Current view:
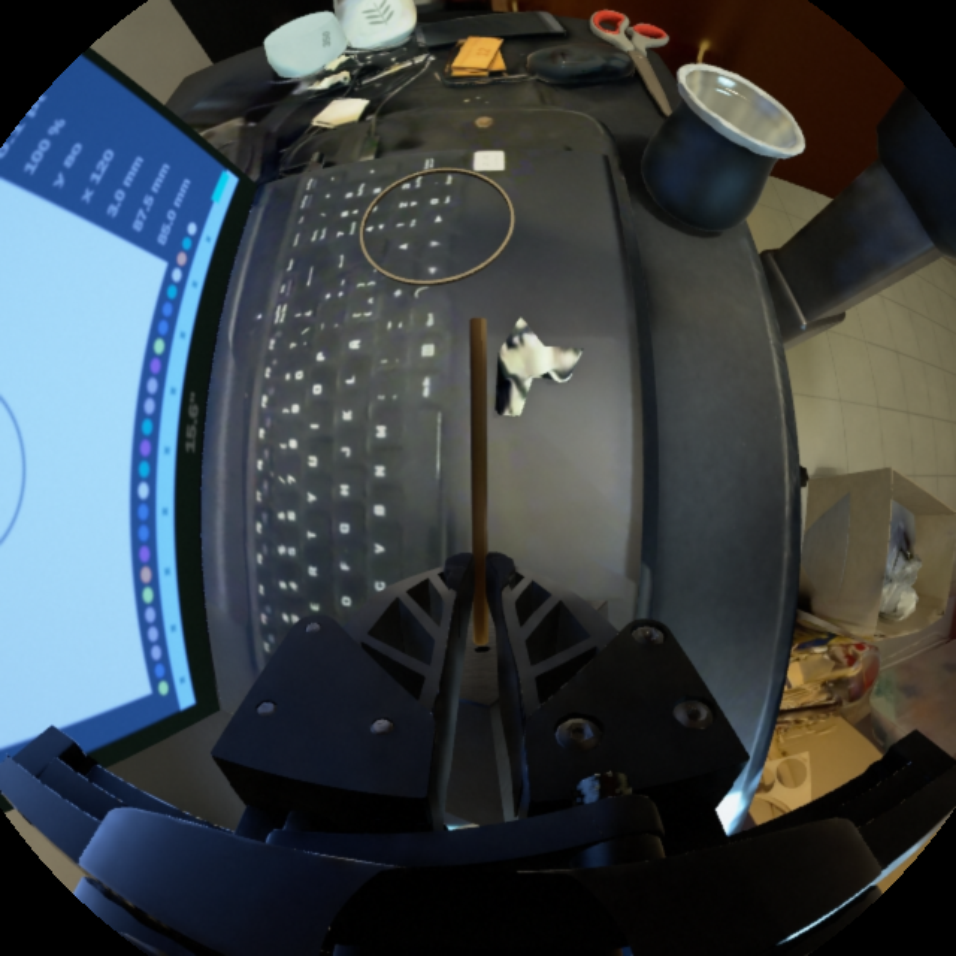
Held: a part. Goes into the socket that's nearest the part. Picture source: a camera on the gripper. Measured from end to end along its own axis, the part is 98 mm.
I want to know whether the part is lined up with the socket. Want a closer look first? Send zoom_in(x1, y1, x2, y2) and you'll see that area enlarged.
zoom_in(400, 540, 550, 690)
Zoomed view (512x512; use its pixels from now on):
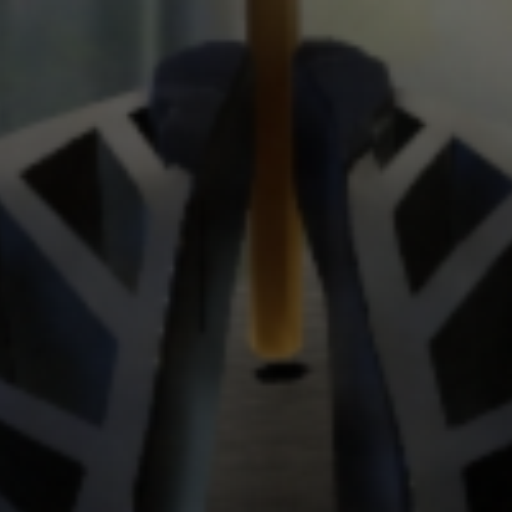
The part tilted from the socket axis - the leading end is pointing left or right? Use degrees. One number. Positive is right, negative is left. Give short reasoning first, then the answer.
Leading end at (275, 346)
30 mm back along its center line: (273, 48)
If it were straight, that would be at (238, 36)
The difference has a component of 32.7 px right
At about 11.38 px/mm, that's 32.7 / 11.38 = 2.9 mm
Its rear end leans asin(2.9 / 30) = 6° that way, so its leading end points left
Answer: -6
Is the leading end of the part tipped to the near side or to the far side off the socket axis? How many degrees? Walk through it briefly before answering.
If it were straight, the part would be seen about 69° from end-on
It's seen about 59° from end-on
Its rear end leans 69 - 59 = 10° to the near side, so its leading end points to the far side
Answer: 10 degrees to the far side
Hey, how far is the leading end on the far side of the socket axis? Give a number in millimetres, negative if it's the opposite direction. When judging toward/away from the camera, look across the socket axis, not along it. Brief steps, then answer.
Leading end at (275, 346), socket at (282, 371)
Gap along the axis ≈ 3.5 mm
Pushed straight in, it lands at (279, 380)
Its miss has a component of 7.8 px to the near side
Scale that way ≈ 3.87 px/mm
Offset = 7.8 / 3.87 = 2.0 mm
Answer: -2.0
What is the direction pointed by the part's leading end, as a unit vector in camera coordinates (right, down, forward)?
[0.01, 0.99, 0.14]
